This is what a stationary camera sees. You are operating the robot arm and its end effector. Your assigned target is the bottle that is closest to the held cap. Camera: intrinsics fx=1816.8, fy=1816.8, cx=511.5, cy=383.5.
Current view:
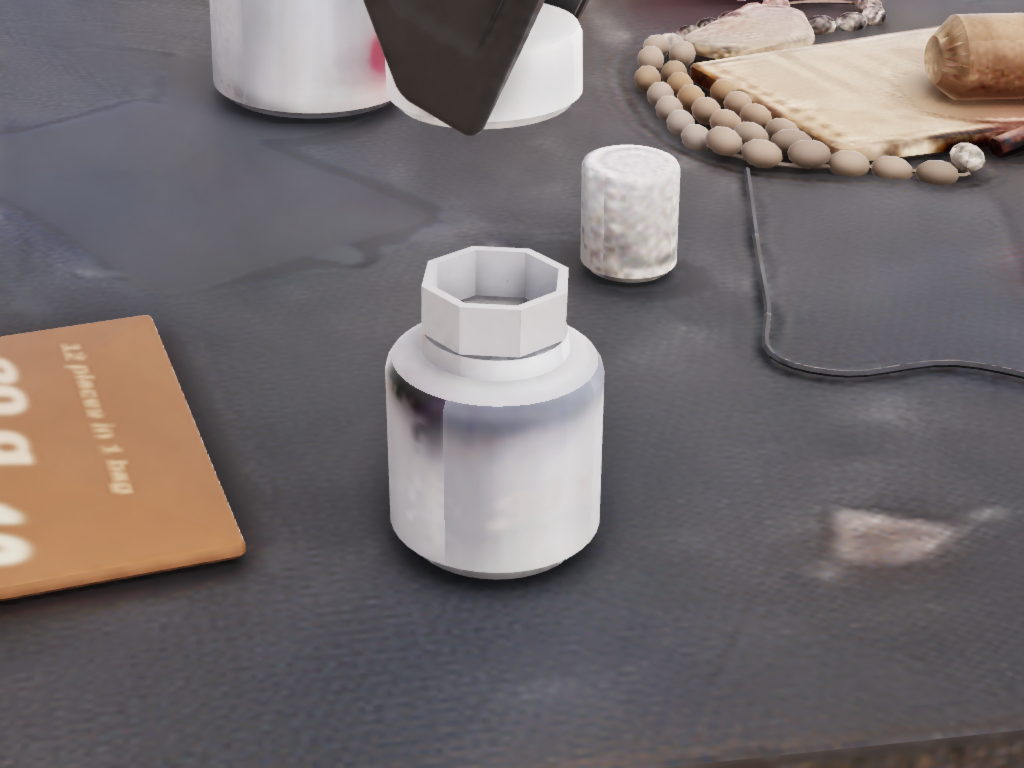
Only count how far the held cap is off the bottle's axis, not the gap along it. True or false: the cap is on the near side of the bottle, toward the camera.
False

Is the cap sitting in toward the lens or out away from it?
out

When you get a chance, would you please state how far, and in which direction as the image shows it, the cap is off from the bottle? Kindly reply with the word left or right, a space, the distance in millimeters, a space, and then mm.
left 2.0 mm

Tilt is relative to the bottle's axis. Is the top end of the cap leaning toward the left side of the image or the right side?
Left side

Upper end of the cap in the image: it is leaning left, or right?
left
